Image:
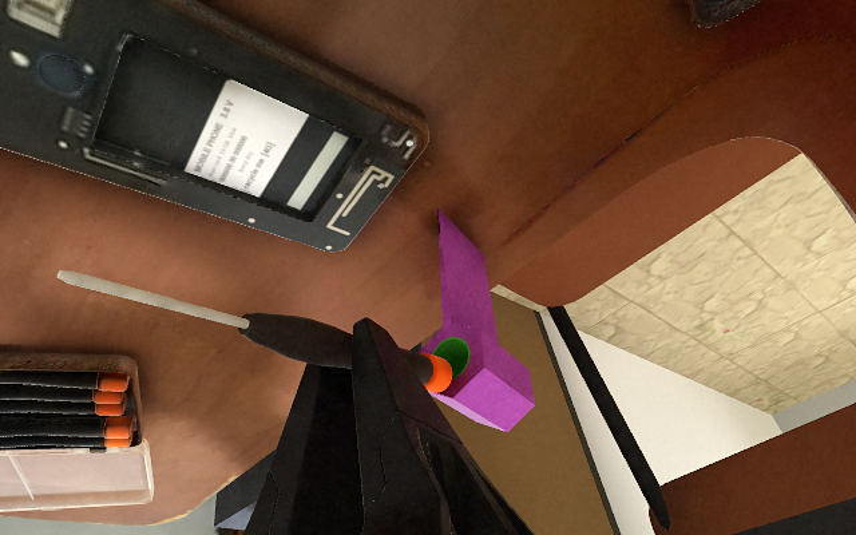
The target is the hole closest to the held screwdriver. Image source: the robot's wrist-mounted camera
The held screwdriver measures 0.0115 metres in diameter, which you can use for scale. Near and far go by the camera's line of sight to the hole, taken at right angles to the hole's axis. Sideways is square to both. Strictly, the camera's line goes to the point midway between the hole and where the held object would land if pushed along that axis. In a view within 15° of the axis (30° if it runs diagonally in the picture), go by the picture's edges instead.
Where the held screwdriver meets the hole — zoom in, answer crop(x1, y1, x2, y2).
crop(340, 280, 500, 440)
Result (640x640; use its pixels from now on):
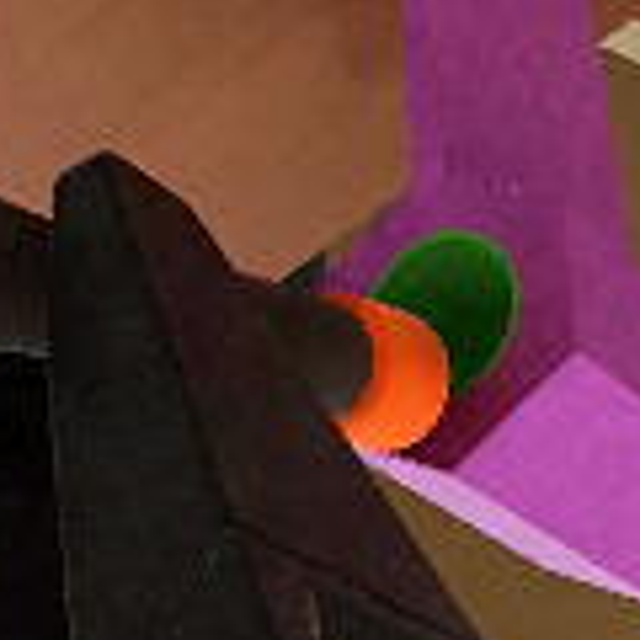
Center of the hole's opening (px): [439, 316]
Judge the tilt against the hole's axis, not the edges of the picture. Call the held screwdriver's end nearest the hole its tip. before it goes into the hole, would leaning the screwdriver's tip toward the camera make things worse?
no
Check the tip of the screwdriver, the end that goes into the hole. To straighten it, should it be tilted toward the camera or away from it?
Toward the camera
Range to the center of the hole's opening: 19.3 cm
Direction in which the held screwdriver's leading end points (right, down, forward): [0.48, 0.28, 0.83]
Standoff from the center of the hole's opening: 3 mm
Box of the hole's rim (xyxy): [368, 237, 512, 396]
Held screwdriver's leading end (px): [392, 381]
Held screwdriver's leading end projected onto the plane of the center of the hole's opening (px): [414, 395]
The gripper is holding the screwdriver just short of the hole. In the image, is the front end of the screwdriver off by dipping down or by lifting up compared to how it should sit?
up
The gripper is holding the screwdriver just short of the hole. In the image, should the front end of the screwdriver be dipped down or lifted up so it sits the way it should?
down
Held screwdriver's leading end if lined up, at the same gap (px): [418, 301]
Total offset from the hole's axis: 7 mm
